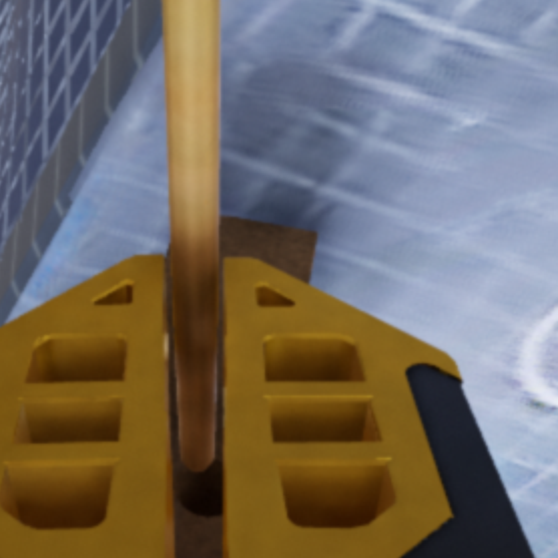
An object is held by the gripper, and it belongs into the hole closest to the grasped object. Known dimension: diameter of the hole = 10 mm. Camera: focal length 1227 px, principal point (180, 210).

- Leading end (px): (197, 464)
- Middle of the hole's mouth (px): (207, 487)
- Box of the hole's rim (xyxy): [174, 458, 240, 516]
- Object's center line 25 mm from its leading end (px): (195, 342)
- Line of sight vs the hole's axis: 31°
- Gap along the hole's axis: 7 mm
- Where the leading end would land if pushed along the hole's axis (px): (194, 488)
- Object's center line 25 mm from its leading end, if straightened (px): (209, 365)

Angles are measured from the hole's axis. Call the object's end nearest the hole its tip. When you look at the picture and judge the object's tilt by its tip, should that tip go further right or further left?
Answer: The tip should go further left.

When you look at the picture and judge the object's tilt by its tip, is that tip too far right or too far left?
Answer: The tip is too far right.

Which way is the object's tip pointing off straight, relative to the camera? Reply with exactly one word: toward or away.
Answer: toward

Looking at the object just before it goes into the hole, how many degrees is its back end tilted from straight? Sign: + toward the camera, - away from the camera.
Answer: -9°

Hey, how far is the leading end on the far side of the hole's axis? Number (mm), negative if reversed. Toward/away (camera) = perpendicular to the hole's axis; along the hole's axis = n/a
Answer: -1
